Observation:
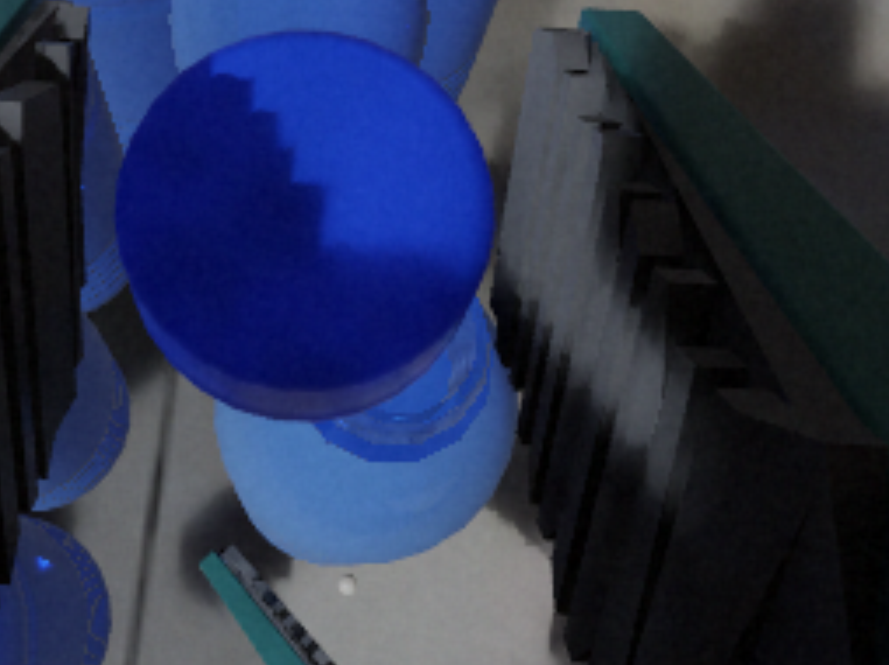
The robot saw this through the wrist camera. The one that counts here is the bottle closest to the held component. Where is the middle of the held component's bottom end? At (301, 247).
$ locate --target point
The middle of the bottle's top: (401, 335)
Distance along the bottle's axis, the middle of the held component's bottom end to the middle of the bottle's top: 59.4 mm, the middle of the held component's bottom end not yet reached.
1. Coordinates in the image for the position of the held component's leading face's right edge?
(474, 247)
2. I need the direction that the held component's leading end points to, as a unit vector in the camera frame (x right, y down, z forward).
[0.01, 0.35, 0.94]
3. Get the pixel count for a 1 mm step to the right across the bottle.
7.2
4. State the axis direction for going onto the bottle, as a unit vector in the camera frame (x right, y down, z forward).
[0.01, 0.34, 0.94]
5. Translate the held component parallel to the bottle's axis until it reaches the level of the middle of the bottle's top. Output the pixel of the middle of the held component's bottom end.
(289, 370)
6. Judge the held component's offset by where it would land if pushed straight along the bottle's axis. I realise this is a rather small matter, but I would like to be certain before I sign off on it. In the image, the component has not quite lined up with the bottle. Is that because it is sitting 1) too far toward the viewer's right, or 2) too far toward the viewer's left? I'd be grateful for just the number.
2
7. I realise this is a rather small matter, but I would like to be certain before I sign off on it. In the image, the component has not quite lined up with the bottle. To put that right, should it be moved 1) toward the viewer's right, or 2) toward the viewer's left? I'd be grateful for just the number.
1
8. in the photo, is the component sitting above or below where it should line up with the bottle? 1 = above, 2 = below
2
